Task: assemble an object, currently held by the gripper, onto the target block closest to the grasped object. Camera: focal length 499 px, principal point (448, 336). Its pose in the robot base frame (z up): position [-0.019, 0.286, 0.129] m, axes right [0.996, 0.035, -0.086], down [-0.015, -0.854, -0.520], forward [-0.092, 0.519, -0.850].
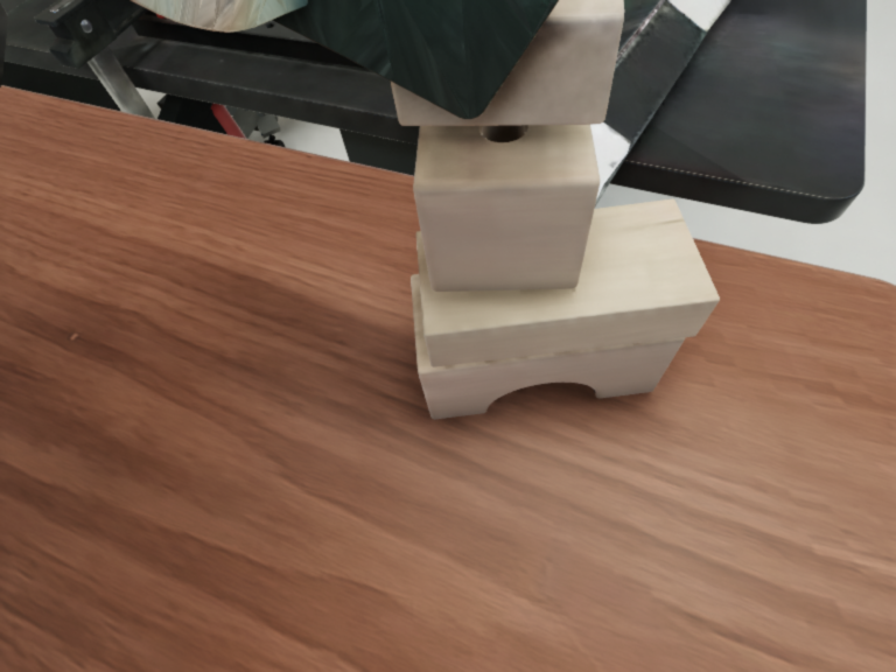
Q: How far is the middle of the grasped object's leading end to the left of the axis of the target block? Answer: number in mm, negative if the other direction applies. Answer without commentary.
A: -0.2

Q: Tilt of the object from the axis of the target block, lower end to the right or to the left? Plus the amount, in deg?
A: 0°

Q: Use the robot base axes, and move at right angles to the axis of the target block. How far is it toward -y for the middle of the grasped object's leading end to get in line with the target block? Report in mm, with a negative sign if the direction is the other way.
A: -0.5

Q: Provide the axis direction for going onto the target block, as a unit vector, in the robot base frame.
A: [0.00, 0.00, -1.00]

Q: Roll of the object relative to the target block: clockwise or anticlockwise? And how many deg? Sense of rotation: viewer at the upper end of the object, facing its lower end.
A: clockwise, 4°

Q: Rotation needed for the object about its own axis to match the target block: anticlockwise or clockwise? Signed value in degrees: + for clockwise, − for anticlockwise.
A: -4

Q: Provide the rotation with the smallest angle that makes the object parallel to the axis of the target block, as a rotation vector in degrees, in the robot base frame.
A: [0, 0, 0]

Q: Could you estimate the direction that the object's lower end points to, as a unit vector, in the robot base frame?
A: [0.00, 0.01, -1.00]

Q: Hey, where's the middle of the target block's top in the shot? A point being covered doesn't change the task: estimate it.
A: (503, 126)

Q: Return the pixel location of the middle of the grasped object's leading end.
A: (505, 66)

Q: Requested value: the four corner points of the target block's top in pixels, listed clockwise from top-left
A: (422, 82), (583, 72), (603, 181), (411, 189)

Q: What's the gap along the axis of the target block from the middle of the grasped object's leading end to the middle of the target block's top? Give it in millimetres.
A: 11.1 mm

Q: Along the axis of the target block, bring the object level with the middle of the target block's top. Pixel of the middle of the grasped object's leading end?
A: (504, 128)
